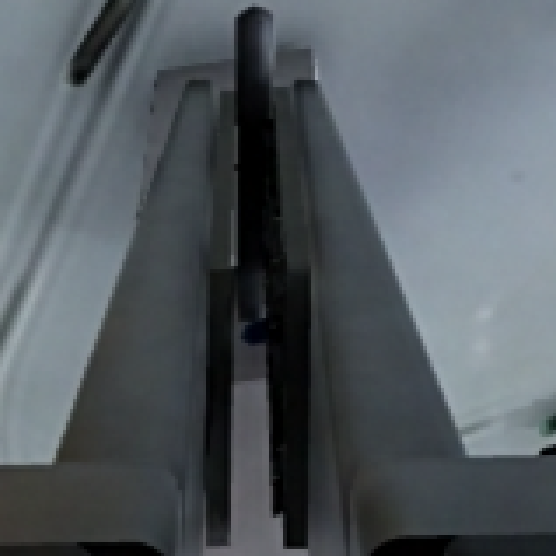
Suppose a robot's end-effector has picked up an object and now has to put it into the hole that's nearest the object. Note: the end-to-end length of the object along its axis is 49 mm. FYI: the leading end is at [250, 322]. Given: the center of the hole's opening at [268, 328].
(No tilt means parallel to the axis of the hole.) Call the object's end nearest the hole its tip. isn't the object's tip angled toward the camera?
no

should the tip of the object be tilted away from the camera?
no

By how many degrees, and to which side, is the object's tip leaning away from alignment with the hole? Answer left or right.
8 degrees, left

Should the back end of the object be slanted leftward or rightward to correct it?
It should be slanted leftward.

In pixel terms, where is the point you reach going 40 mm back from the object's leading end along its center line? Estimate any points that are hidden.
[254, 67]

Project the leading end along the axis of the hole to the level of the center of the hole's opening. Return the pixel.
[251, 330]
